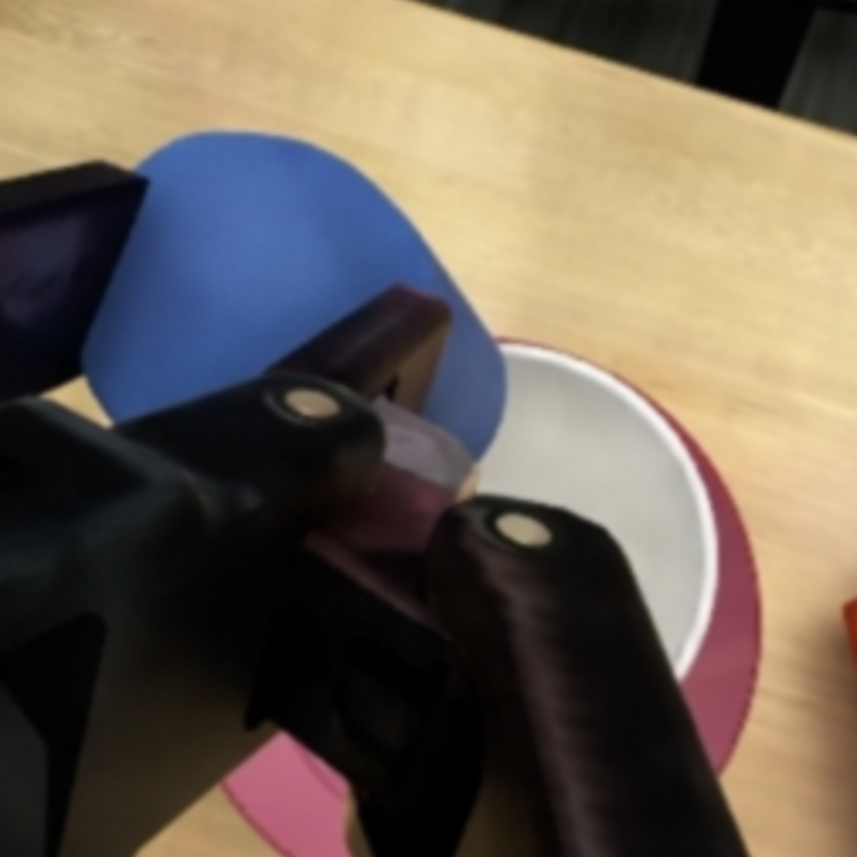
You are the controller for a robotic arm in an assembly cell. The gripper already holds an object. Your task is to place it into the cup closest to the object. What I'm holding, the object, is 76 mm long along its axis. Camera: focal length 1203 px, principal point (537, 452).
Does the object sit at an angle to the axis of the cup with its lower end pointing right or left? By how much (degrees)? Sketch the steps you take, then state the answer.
Lower end at (391, 389)
50 mm back along its center line: (318, 344)
If it were straight, that would be at (364, 262)
The difference has a component of 55.2 px left
At about 7.76 px/mm, that's 55.2 / 7.76 = 7.1 mm
Its tail end leans asin(7.1 / 50) = 8° that way, so its lower end points right
Final answer: Right, 8°
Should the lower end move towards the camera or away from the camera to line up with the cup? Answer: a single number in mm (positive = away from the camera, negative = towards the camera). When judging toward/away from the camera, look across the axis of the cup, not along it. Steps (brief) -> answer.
Lower end at (391, 389), cup at (481, 553)
Gap along the axis ≈ 6.4 mm
Pushed straight in, it lands at (393, 401)
Its miss has a component of 161.3 px away from the camera
Scale that way ≈ 5.58 px/mm
Offset = 161.3 / 5.58 = 28.9 mm
Final answer: -28.9
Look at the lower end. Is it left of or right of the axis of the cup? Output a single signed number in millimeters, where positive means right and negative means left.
-11.6
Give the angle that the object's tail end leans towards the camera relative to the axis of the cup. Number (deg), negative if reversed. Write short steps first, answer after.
Lower end at (391, 389)
50 mm back along its center line: (318, 344)
If it were straight, that would be at (364, 262)
The difference has a component of 72.0 px towards the camera
At about 7.1 px/mm, that's 72.0 / 7.1 = 10.1 mm
Its tail end leans asin(10.1 / 50) = 12° that way, so its lower end points away from the camera
Final answer: 12
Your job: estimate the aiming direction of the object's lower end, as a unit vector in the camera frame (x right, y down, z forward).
[0.07, 0.06, 1.00]
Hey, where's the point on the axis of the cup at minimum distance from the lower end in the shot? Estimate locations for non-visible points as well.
(481, 545)
